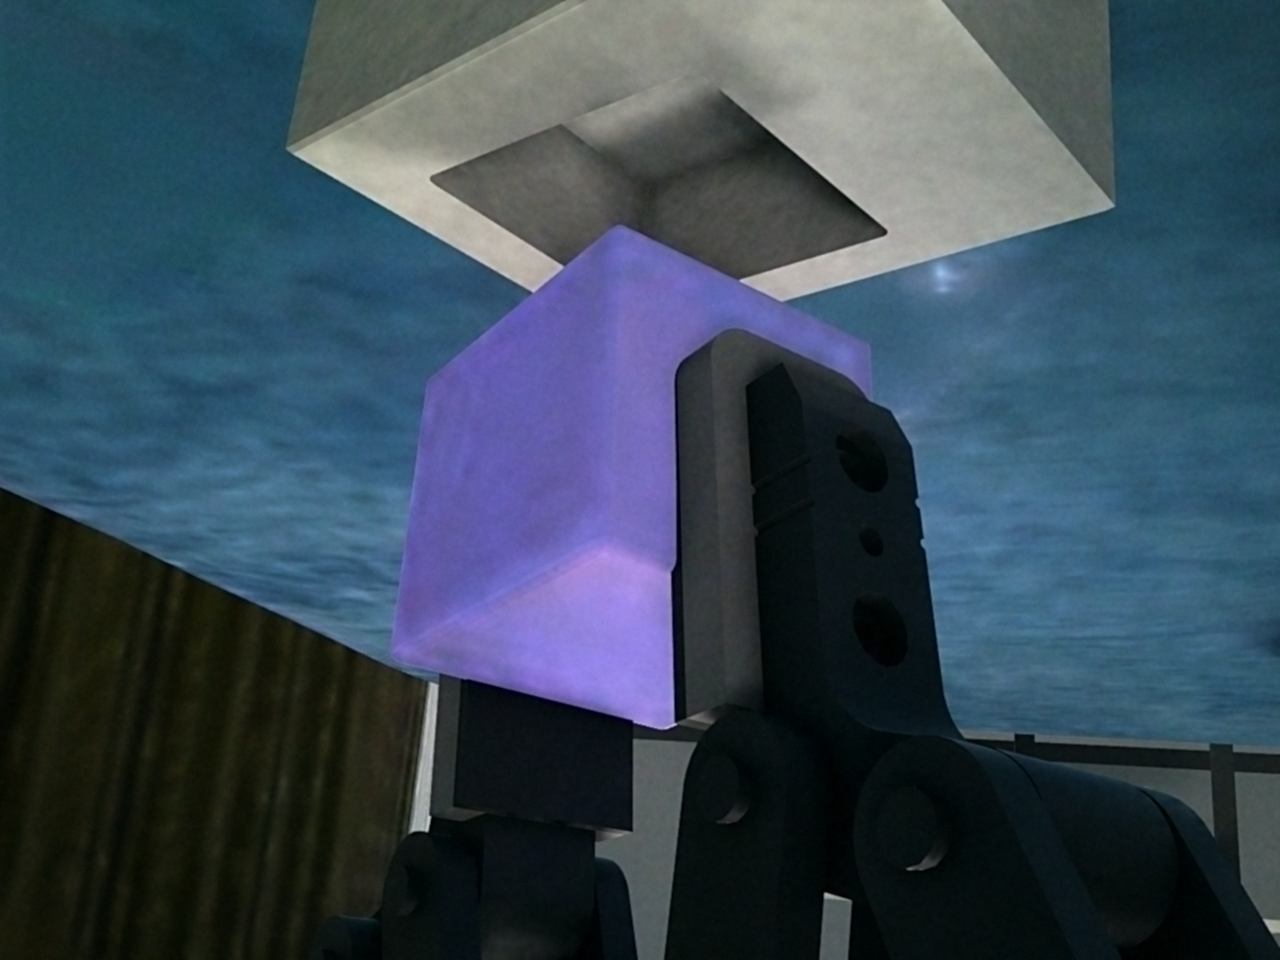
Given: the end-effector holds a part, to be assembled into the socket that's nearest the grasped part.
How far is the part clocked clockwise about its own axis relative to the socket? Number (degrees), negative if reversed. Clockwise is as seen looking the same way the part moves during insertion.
-14

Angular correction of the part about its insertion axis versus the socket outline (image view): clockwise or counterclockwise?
clockwise

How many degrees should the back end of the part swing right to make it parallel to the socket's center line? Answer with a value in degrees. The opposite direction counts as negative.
-4

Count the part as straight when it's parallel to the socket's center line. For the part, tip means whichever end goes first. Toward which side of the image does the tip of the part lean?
Left

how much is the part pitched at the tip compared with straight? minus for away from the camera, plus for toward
-10°

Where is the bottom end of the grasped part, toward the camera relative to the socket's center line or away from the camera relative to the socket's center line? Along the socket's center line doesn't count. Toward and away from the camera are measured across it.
toward

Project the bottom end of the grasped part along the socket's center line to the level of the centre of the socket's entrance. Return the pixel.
(660, 168)

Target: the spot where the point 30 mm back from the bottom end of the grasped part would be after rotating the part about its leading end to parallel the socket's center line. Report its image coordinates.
(616, 618)

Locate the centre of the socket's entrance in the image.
(657, 207)

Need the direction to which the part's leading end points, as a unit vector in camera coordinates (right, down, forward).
[0.01, -0.88, 0.48]

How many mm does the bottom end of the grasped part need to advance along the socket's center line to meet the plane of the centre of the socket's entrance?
25.7 mm

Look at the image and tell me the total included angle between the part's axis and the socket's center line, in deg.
11°
